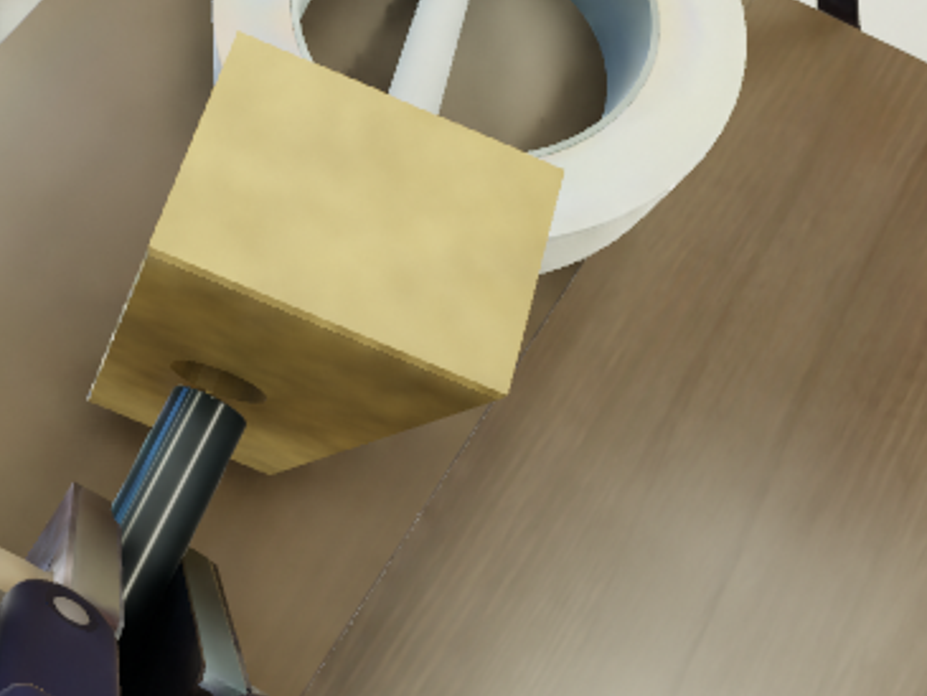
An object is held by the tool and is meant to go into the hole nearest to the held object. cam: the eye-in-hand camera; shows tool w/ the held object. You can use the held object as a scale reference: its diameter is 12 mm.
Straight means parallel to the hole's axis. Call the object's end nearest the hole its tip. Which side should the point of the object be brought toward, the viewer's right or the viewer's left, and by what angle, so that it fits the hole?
The viewer's left, 6°
